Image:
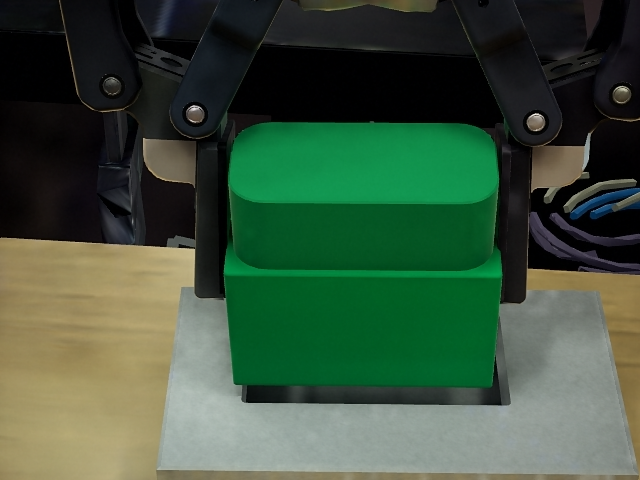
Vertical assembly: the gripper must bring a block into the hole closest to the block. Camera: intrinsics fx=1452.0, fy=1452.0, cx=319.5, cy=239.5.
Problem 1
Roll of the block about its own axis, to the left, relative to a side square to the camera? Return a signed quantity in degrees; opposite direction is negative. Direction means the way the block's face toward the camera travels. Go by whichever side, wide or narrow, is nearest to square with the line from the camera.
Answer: 0
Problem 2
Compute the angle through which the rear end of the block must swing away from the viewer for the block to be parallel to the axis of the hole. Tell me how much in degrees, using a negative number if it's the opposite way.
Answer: 5
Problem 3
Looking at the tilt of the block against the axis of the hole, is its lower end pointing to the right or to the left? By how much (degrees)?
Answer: 1° right
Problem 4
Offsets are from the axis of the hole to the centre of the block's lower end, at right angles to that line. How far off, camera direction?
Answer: 1.1 mm too close to the camera.
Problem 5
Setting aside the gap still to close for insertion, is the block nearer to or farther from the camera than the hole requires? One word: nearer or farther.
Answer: nearer
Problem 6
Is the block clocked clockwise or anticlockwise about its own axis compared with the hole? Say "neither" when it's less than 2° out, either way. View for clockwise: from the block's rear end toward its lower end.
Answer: neither
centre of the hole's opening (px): [374, 356]
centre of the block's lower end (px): [362, 340]
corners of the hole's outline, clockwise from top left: [248, 311], [499, 314], [511, 405], [241, 402]
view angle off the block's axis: 43°
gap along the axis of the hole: 6.5 mm
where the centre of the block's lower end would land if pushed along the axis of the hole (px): [362, 359]
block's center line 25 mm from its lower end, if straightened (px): [364, 262]
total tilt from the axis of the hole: 5°
